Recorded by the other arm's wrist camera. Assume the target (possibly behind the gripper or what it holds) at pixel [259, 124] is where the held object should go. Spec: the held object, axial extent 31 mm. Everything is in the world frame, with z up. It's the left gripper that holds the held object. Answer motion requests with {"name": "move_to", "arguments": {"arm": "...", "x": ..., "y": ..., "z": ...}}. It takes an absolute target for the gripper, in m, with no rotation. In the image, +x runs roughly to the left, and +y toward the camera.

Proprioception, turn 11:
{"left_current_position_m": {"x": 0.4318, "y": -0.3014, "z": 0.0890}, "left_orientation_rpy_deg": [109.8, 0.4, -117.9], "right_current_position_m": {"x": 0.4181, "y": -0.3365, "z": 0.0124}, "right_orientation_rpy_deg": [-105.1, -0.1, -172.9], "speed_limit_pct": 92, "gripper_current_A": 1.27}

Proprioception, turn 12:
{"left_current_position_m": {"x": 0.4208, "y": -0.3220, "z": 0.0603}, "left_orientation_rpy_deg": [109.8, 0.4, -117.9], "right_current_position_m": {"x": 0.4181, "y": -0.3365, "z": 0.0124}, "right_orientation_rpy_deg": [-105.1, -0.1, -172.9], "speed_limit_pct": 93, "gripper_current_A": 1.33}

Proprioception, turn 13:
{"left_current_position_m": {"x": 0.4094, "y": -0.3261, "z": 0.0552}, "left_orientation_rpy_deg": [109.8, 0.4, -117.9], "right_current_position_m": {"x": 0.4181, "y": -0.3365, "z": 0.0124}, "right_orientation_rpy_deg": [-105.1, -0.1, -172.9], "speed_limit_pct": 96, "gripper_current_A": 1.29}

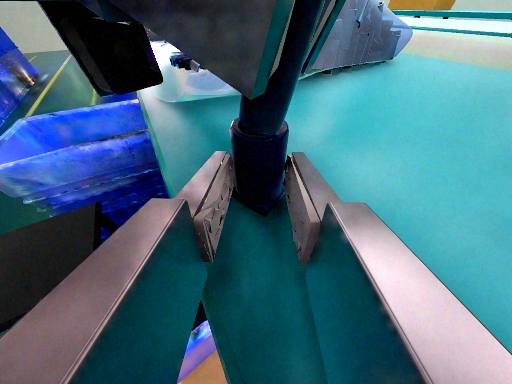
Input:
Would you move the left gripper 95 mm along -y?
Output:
{"name": "move_to", "arguments": {"arm": "left", "x": 0.4094, "y": -0.4211, "z": 0.0552}}
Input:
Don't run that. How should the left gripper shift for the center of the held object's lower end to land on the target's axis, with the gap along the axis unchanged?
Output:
{"name": "move_to", "arguments": {"arm": "left", "x": 0.4104, "y": -0.3308, "z": 0.0552}}
